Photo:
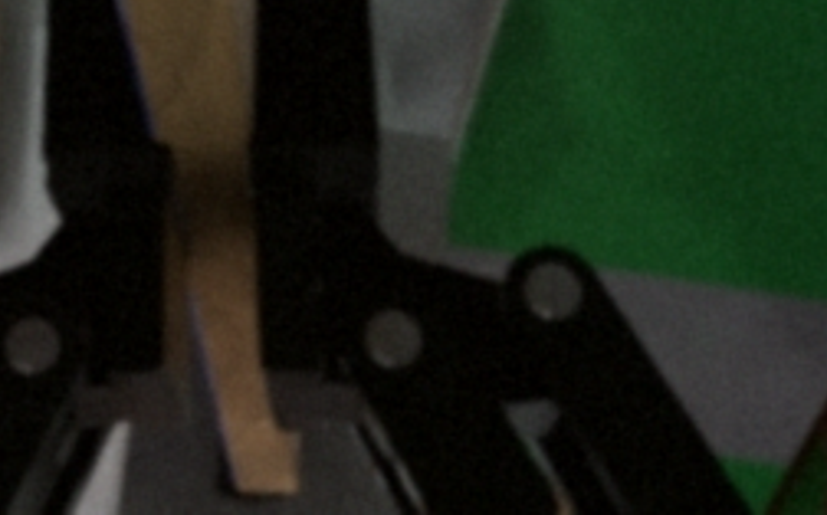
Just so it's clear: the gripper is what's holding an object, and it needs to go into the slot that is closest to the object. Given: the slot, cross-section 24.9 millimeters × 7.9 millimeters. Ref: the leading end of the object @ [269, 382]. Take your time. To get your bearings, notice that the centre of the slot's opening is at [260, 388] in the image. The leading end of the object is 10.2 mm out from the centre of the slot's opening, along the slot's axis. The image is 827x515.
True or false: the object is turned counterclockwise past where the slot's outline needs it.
True

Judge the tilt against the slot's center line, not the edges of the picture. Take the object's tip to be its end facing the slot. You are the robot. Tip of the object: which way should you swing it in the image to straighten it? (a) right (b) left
b

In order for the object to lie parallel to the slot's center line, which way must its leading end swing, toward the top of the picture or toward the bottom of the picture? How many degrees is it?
Up, 14°
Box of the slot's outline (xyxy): [214, 276, 303, 505]
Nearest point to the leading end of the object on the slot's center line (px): [269, 381]
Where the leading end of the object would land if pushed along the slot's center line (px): [259, 389]
